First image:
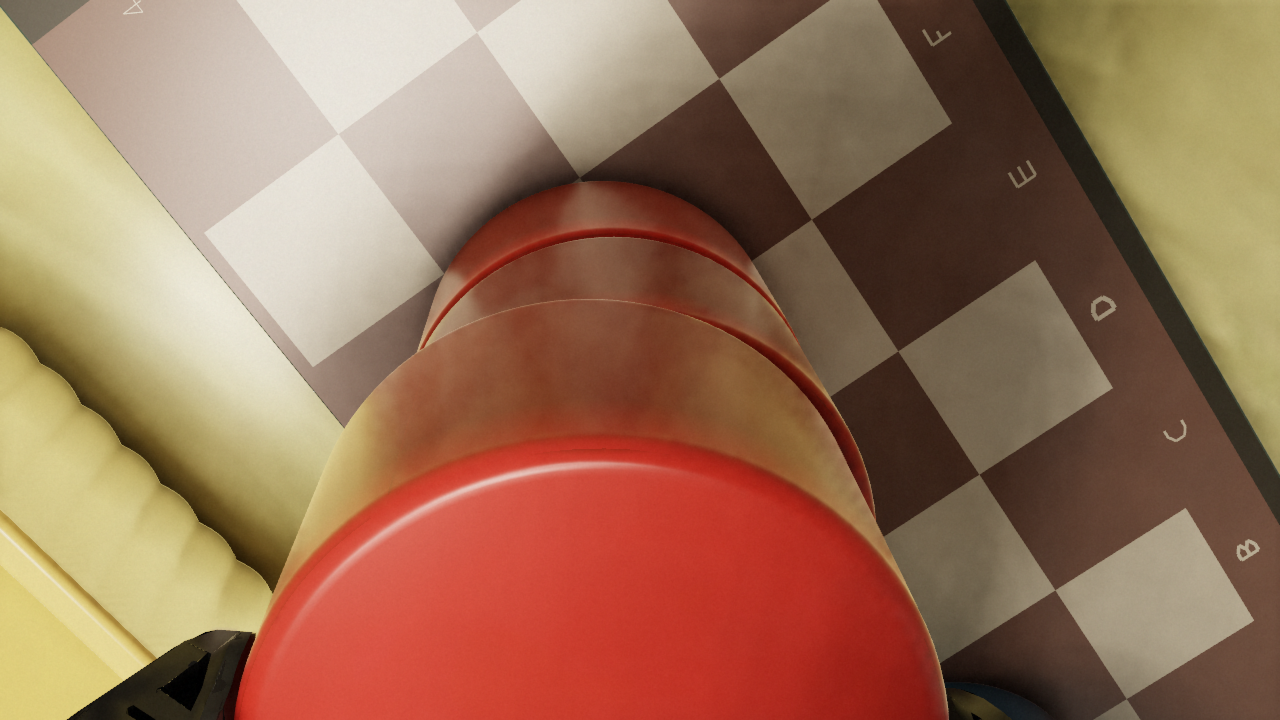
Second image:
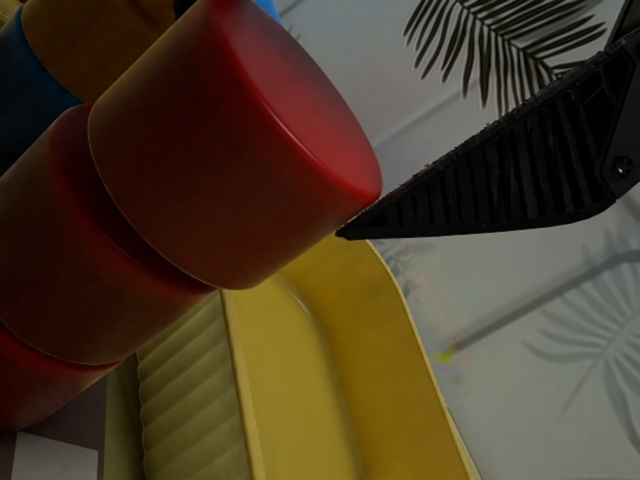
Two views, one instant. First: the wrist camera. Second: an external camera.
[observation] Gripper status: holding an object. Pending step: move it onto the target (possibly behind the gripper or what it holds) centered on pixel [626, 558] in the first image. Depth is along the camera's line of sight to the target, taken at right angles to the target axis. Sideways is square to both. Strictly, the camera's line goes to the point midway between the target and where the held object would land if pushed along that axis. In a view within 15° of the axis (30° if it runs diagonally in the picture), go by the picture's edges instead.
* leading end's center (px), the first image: (587, 554)
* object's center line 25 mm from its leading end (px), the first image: (592, 693)
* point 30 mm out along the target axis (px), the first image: (645, 711)
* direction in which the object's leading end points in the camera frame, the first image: [-0.05, -0.33, 0.94]
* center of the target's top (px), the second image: (157, 192)
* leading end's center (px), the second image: (185, 192)
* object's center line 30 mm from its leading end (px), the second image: (282, 110)
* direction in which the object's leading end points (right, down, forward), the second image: [-0.76, 0.55, 0.36]
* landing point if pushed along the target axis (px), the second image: (161, 212)
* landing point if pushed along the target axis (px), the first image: (585, 520)

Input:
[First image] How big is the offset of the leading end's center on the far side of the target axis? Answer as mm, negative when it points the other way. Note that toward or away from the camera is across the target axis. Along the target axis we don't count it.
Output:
-5

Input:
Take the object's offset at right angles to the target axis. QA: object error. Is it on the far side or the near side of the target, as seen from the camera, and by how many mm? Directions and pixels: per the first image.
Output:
Near side, 5 mm

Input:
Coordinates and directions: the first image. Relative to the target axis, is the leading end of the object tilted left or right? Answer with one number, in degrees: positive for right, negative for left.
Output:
1

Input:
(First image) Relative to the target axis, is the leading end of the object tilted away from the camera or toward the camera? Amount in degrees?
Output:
toward, 1°

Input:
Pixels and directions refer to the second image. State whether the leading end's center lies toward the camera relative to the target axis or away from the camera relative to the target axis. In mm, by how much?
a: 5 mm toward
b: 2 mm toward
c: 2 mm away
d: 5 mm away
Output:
a
